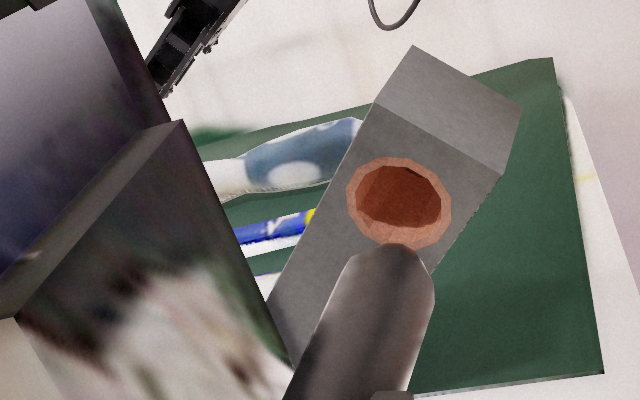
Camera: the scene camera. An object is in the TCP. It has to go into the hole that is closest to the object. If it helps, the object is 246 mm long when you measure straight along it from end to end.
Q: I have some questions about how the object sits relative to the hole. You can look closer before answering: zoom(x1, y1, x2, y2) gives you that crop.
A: zoom(250, 40, 610, 400)
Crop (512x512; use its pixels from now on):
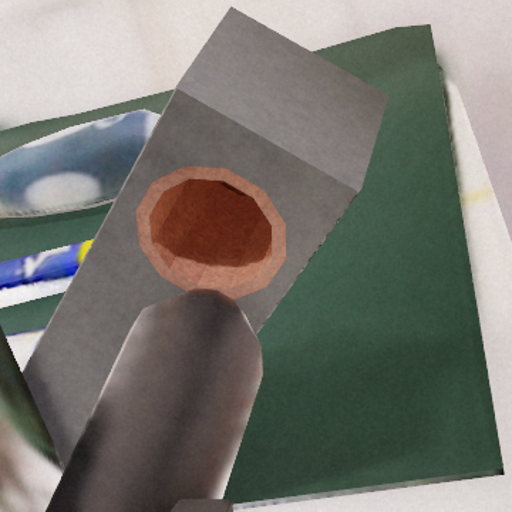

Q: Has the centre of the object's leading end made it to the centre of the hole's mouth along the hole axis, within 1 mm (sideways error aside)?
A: No

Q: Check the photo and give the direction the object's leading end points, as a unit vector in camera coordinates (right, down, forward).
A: [0.31, -0.53, 0.79]

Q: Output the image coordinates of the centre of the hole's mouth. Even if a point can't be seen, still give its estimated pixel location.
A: x=210, y=234

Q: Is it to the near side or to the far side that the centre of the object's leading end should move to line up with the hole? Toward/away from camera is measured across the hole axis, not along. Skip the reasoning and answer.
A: Near side

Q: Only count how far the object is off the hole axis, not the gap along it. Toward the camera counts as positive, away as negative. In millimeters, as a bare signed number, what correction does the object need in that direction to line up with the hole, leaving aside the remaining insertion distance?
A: 3.2

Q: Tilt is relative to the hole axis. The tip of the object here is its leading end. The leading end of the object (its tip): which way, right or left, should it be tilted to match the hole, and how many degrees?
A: Right, 2°

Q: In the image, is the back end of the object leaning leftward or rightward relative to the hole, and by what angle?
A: Rightward, 2°

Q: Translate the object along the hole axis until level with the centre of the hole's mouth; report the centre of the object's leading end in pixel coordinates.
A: x=234, y=261

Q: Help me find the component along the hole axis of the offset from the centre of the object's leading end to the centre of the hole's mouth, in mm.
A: 19.9

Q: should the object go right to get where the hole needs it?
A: no

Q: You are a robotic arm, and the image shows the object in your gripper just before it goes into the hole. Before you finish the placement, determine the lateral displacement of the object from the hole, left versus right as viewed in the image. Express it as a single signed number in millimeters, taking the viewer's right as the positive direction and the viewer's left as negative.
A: +6.3 mm

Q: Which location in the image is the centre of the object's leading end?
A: x=208, y=319

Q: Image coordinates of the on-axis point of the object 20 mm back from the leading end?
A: x=180, y=391

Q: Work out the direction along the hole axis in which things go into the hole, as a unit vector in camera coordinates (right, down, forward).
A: [0.33, -0.50, 0.80]
